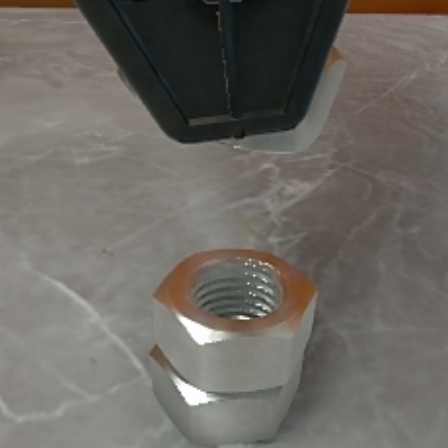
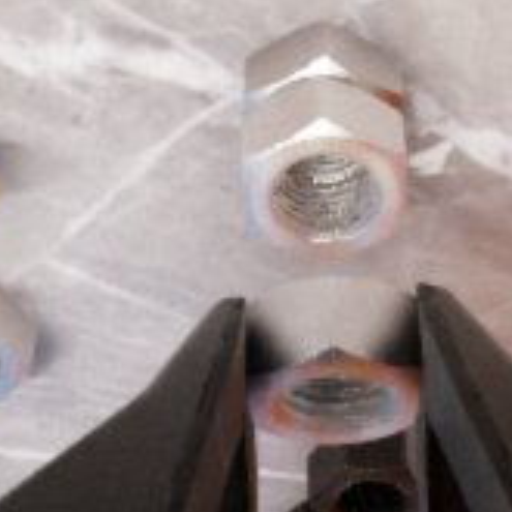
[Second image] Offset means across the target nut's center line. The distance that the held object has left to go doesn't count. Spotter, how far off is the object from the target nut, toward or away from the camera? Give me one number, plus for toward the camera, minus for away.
+2.5 mm
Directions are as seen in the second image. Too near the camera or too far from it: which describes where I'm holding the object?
Too near the camera.
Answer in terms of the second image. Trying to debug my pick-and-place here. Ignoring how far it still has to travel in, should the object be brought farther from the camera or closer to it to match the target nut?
Farther
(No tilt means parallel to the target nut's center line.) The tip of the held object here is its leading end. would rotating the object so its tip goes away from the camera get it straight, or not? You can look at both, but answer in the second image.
yes
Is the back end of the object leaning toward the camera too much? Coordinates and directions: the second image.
No
